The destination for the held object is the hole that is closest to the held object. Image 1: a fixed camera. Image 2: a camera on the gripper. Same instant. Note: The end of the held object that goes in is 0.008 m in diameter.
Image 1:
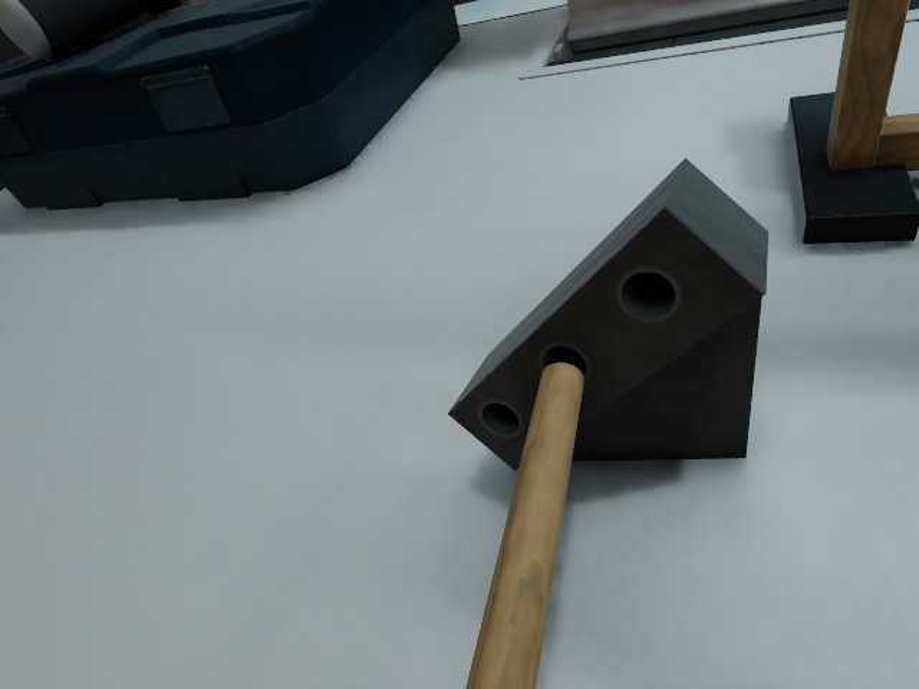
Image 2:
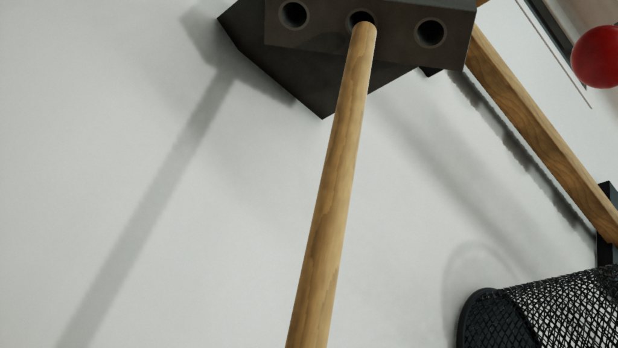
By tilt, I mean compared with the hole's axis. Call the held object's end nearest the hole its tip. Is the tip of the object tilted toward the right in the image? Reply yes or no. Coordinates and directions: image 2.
no

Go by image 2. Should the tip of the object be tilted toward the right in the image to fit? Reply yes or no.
yes

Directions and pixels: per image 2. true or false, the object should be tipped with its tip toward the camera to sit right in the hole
false

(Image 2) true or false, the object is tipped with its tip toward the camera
true

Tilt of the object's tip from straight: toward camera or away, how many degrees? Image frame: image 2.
Toward, 9°

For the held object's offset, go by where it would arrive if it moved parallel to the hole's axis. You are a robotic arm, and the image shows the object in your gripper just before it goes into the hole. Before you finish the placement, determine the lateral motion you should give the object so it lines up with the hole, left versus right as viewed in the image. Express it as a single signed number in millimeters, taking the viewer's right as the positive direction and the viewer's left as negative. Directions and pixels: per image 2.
-1.7 mm

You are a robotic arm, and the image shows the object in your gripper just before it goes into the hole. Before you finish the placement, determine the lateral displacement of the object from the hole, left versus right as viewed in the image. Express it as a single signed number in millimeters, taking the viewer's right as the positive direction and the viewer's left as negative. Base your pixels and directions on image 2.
+1.7 mm

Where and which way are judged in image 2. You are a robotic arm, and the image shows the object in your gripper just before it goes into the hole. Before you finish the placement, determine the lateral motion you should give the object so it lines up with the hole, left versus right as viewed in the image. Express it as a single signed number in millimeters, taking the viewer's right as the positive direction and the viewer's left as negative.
-1.7 mm
